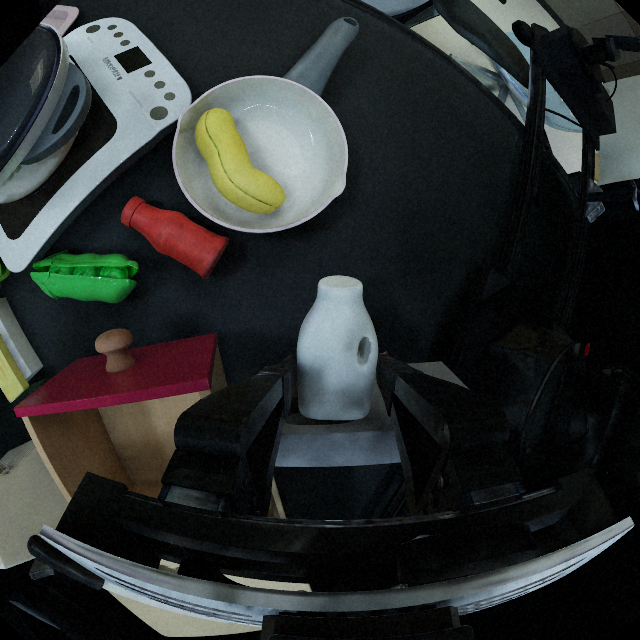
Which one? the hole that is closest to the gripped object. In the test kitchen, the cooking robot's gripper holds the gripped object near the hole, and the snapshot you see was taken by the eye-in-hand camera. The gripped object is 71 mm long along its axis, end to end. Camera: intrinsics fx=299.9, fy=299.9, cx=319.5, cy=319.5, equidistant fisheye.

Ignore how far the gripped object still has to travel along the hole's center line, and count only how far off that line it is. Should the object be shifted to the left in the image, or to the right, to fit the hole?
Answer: It should be shifted to the left.
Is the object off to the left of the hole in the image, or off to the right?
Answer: It's off to the right.
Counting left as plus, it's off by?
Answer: -9 mm
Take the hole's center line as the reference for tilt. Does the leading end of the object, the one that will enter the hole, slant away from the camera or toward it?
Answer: away
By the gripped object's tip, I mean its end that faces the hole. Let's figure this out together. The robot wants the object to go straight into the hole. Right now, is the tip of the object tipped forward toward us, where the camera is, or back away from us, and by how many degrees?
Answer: Back away from us, 15 degrees.
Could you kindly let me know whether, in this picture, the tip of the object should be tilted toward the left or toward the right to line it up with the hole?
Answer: The tip should be tilted toward the right.
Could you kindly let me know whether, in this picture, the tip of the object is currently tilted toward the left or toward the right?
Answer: The tip is tilted toward the left.
